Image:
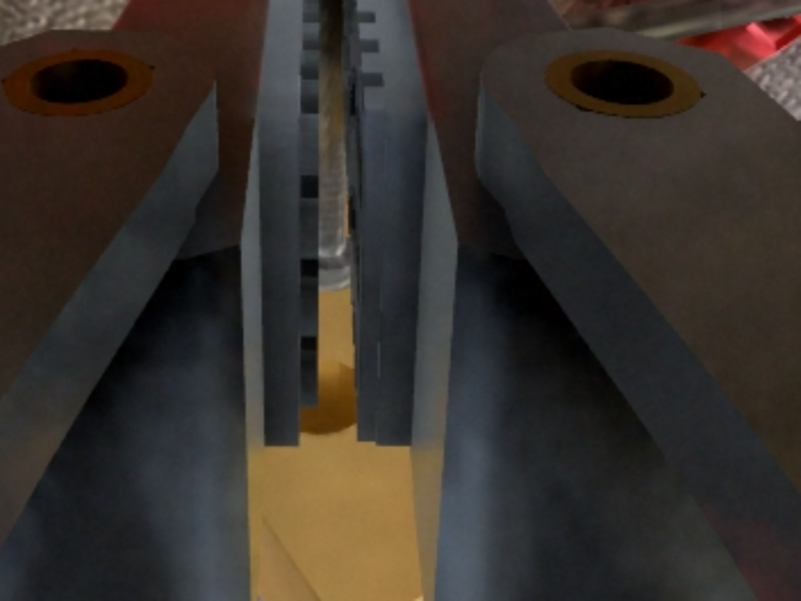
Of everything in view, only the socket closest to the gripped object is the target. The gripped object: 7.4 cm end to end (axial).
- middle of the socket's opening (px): (319, 395)
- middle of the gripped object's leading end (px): (328, 279)
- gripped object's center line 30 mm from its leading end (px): (330, 23)
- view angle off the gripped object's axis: 55°
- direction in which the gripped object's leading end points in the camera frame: [0.01, 0.93, 0.38]
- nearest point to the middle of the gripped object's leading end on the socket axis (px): (325, 229)
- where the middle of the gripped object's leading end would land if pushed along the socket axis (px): (321, 449)
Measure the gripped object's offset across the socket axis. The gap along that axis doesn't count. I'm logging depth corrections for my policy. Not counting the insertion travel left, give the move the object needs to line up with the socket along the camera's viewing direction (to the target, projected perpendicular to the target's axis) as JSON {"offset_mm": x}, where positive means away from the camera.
{"offset_mm": 8}
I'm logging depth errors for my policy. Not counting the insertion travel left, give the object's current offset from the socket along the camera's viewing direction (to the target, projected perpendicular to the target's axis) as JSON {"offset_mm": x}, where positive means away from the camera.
{"offset_mm": -8}
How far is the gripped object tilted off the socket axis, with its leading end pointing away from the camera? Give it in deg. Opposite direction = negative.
-7
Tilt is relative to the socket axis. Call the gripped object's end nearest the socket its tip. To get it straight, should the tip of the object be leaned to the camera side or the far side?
Lean it 7° to the far side.
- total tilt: 7°
